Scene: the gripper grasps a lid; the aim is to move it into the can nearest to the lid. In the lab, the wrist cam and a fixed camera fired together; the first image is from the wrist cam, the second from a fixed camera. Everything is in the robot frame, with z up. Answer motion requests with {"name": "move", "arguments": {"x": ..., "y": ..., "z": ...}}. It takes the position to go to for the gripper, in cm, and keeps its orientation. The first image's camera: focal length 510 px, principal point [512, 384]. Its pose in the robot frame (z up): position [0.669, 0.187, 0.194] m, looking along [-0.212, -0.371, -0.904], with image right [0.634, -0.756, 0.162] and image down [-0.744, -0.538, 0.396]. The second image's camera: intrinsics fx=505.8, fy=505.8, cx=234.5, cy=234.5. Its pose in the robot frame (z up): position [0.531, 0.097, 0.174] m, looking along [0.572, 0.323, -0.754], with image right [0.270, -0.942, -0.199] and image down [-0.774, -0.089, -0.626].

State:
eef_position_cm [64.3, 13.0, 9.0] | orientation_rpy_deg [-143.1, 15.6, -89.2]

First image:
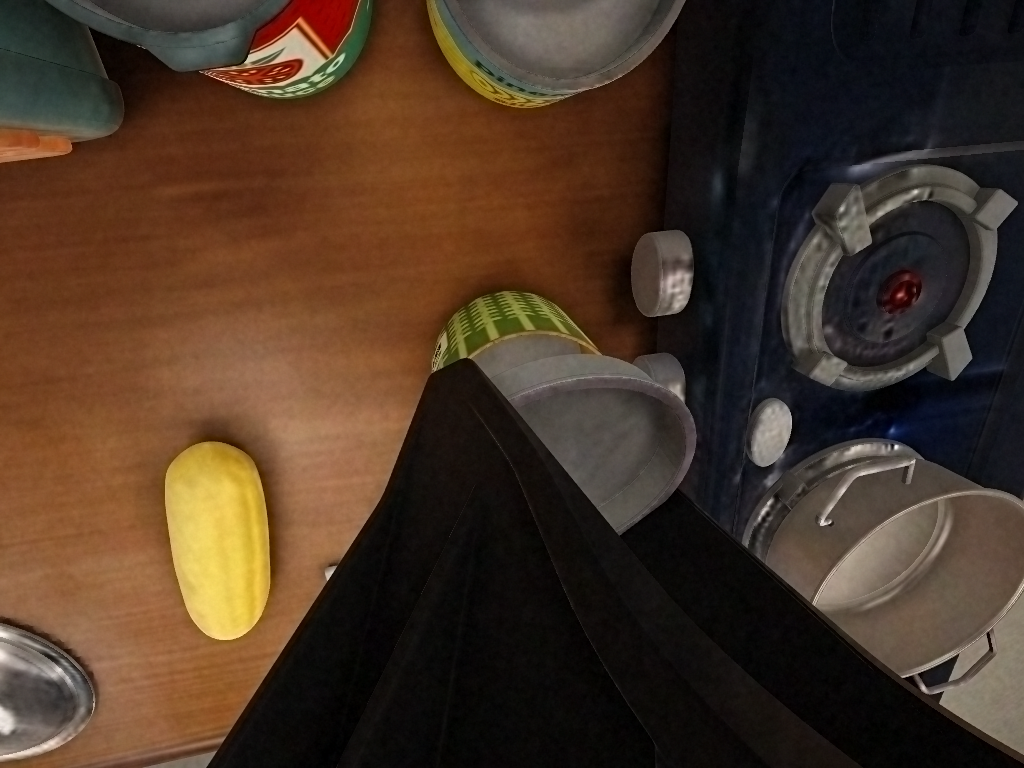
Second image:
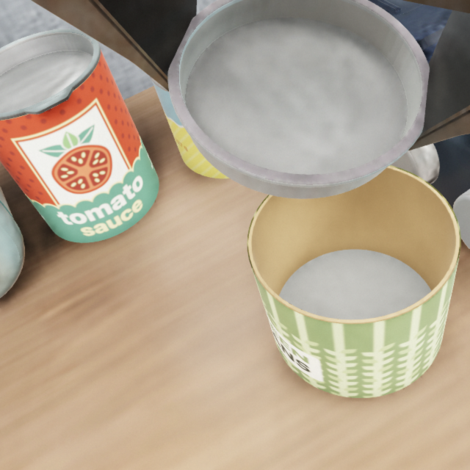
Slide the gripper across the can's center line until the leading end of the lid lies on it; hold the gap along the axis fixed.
{"name": "move", "arguments": {"x": 63.5, "y": 11.6, "z": 9.0}}
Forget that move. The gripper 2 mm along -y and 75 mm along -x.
{"name": "move", "arguments": {"x": 56.8, "y": 12.8, "z": 9.0}}
